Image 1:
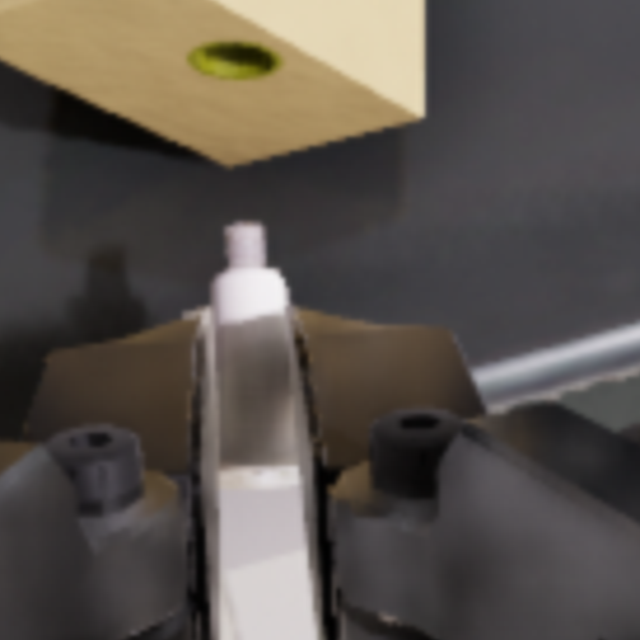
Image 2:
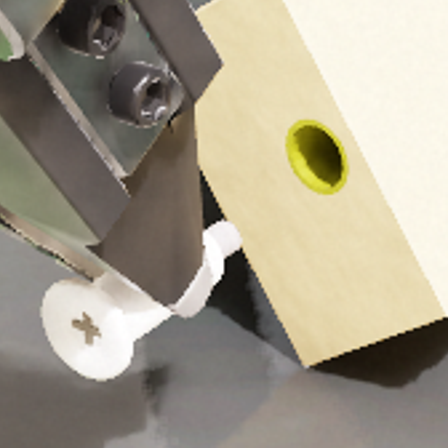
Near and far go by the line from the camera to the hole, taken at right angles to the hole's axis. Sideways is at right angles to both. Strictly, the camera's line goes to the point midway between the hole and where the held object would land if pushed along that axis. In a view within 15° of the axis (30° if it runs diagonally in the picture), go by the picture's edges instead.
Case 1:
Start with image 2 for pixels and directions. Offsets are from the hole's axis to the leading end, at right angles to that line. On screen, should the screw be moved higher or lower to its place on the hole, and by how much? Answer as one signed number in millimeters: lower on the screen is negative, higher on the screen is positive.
+3 mm

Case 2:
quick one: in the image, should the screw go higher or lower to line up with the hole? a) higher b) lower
a

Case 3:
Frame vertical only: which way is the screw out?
Toward the bottom

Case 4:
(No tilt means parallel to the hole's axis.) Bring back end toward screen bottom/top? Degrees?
Toward screen top, 3.3°

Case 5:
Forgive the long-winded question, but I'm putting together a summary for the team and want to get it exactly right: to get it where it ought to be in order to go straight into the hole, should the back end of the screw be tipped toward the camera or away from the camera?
Away

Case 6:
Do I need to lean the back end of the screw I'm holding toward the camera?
No.

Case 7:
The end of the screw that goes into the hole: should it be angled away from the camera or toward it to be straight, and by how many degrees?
Toward the camera, 4.2°
